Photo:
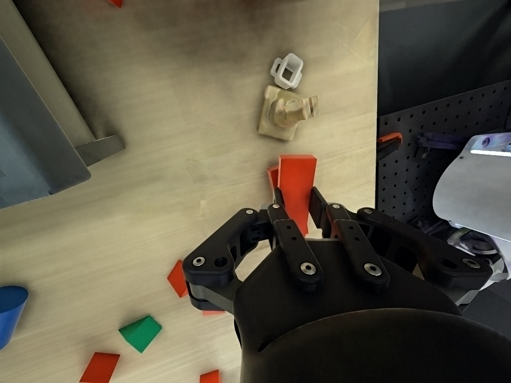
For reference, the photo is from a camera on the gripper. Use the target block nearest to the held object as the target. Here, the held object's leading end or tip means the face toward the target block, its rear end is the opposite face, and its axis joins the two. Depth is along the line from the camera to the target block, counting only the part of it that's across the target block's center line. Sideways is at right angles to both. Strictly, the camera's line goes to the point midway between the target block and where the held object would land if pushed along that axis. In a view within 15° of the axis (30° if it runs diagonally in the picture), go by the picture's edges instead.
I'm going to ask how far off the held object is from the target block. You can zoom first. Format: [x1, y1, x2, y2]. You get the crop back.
[190, 70, 380, 260]
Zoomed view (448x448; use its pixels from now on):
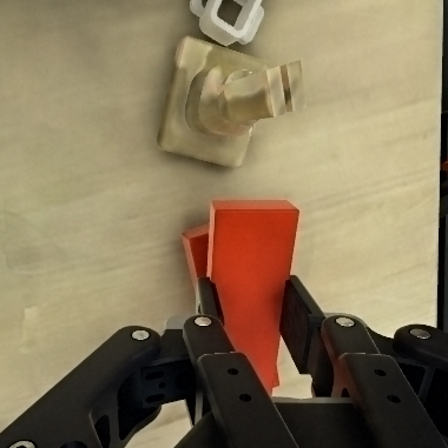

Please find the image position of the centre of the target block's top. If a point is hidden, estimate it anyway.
[239, 319]

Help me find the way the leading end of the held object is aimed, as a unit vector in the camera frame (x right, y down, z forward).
[0.00, -0.44, 0.90]

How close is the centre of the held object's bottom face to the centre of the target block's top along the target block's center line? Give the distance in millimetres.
12.2 mm

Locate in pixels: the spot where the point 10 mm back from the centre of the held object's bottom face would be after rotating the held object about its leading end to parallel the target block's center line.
[249, 311]

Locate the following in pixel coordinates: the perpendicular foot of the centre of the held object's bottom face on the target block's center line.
[250, 331]

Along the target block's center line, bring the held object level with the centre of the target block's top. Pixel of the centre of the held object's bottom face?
[229, 292]

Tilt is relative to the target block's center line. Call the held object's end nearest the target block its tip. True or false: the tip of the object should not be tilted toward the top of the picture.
True

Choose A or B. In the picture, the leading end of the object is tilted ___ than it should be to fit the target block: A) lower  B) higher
B

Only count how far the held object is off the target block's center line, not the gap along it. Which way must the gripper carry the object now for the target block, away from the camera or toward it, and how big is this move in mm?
Away from the camera, 14.0 mm.

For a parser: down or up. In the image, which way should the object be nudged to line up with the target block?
down

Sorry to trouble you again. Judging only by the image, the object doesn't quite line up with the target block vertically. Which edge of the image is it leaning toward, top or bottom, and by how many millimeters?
Top, 5.4 mm

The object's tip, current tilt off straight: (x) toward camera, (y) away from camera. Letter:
y

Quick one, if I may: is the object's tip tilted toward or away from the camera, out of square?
Away

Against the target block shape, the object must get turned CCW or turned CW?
CCW

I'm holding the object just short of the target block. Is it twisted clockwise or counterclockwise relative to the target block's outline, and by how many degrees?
Clockwise, 13 degrees.
